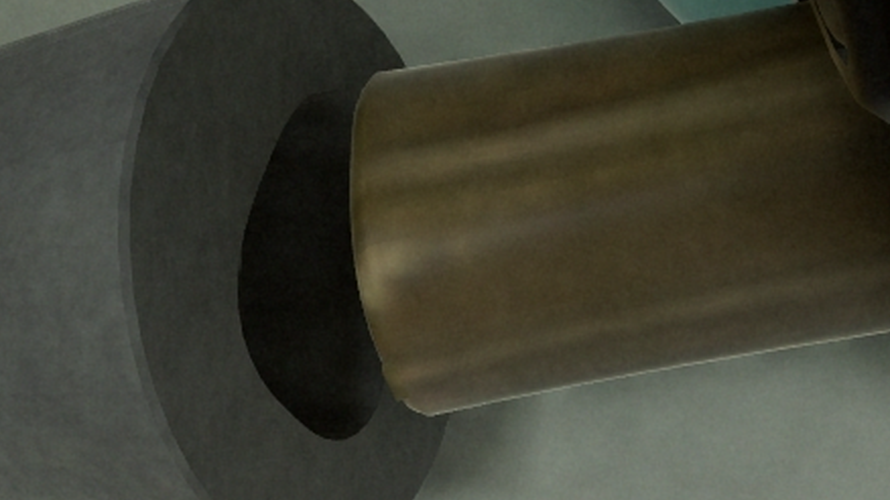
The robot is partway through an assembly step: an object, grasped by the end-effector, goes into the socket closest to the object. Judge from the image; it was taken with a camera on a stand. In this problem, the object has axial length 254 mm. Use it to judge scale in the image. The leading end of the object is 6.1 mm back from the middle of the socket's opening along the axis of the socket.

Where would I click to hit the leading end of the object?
(385, 243)

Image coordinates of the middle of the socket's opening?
(340, 261)

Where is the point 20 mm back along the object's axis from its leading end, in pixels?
(591, 205)

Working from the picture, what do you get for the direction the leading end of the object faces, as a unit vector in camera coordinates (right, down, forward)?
[-0.95, 0.17, 0.25]

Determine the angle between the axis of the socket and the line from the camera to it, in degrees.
57.6

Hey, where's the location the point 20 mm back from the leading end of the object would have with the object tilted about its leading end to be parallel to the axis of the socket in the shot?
(583, 221)

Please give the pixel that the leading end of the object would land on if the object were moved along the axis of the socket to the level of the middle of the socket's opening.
(333, 249)

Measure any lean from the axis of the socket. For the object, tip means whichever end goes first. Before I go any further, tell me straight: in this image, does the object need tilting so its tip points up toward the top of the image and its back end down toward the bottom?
Yes

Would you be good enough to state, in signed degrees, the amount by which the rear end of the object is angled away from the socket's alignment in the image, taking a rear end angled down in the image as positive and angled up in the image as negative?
-4.3°

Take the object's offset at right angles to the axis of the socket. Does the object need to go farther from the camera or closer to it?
Farther from the camera, by 1 mm.

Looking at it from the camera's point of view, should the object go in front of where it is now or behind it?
behind

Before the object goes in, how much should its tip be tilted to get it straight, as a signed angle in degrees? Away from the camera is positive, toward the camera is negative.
+17.6°

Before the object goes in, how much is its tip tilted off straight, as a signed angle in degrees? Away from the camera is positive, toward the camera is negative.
-17.6°
